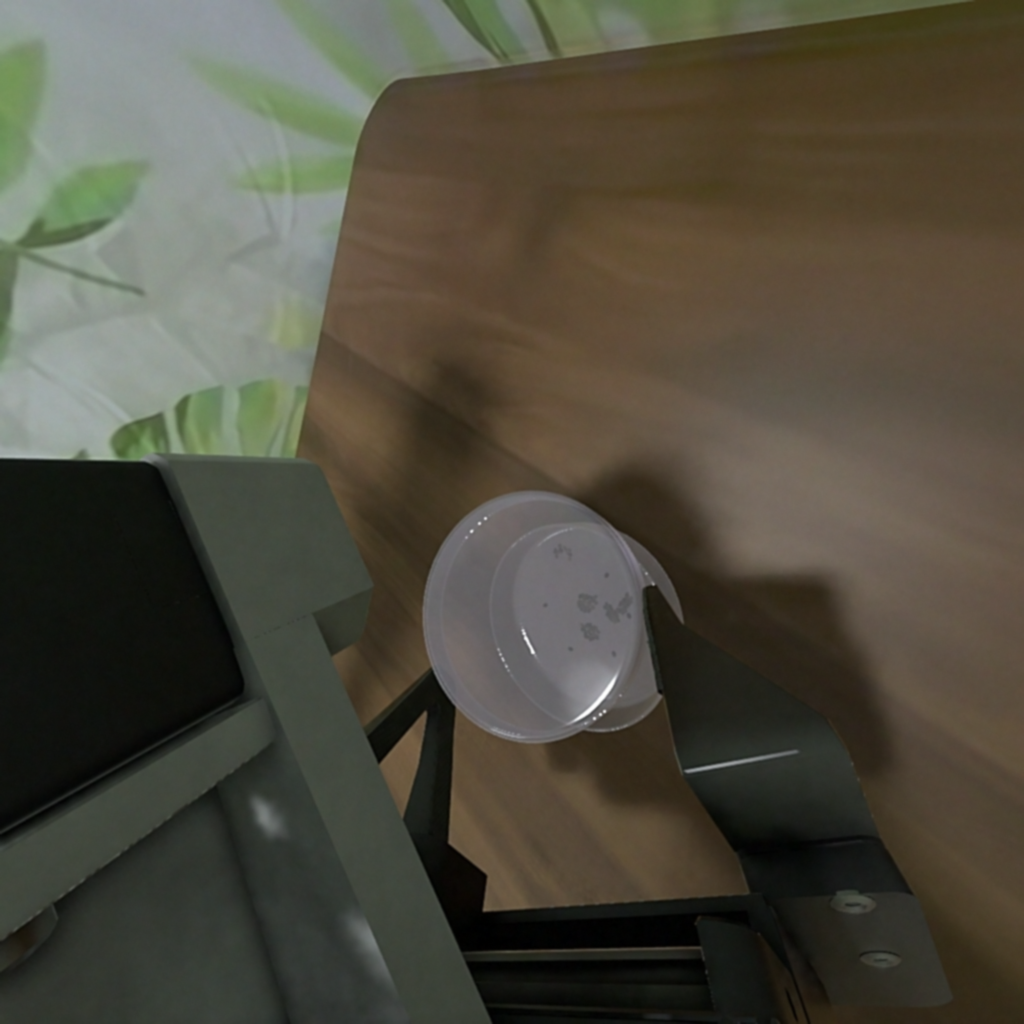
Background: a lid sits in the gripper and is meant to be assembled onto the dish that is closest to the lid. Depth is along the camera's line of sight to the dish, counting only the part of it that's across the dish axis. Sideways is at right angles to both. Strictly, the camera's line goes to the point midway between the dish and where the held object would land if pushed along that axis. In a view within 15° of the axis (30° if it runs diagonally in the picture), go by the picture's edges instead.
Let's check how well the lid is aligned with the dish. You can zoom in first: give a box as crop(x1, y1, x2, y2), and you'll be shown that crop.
crop(360, 370, 780, 790)
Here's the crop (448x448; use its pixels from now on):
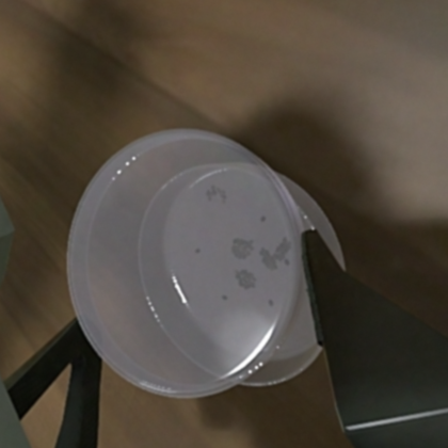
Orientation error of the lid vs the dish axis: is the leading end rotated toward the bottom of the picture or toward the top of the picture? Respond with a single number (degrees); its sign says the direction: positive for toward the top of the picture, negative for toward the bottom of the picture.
-9
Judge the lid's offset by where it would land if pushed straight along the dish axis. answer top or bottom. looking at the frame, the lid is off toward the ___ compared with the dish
top
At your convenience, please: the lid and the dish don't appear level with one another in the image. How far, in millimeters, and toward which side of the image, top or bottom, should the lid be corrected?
Toward the bottom, 13 mm
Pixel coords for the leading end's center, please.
(181, 252)
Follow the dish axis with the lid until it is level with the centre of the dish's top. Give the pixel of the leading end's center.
(205, 242)
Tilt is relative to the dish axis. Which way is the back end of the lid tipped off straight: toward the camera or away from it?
The back end is tipped toward the camera.
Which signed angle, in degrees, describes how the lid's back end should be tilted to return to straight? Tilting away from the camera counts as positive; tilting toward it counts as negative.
+16°
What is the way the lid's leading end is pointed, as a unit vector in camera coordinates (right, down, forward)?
[0.47, 0.23, 0.85]
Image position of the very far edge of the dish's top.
(148, 304)
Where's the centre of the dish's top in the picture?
(219, 272)
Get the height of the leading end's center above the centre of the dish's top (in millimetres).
17
